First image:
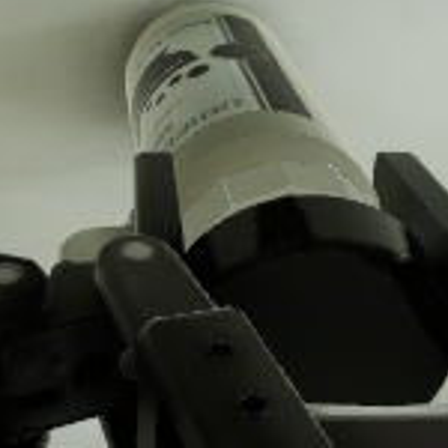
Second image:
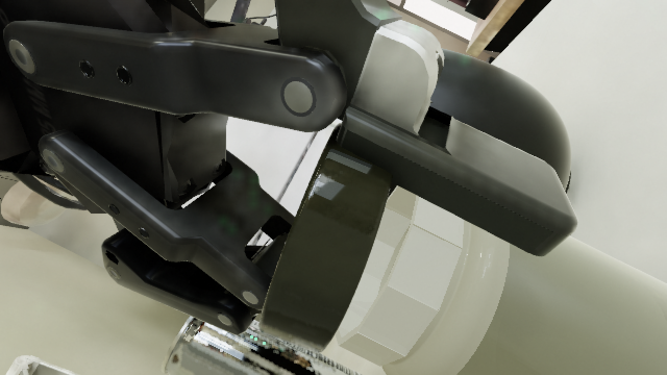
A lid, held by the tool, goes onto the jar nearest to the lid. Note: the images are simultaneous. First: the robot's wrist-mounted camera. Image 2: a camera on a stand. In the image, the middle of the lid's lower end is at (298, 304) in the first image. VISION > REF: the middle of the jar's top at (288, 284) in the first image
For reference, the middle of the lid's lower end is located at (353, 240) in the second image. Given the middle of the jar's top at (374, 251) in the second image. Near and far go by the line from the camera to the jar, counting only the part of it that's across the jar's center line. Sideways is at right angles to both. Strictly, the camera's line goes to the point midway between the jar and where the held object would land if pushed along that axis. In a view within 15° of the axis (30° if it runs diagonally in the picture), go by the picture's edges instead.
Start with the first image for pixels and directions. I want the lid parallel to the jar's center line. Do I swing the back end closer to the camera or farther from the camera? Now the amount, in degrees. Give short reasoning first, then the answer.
If it were straight, the lid would be seen about 42° from end-on
It's seen about 44° from end-on
Its back end leans 44 - 42 = 2° farther from the camera, so its leading end points closer to the camera
=> 2° closer
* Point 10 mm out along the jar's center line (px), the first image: (304, 324)
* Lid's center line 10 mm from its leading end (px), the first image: (311, 350)
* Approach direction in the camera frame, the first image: [-0.09, -0.35, 0.93]
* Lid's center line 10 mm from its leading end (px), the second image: (309, 224)
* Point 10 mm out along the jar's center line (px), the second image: (332, 231)
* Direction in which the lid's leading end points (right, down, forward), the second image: [0.94, 0.35, 0.01]
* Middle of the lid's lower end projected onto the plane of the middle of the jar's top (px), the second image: (374, 251)
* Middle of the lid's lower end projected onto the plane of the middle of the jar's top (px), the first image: (290, 285)
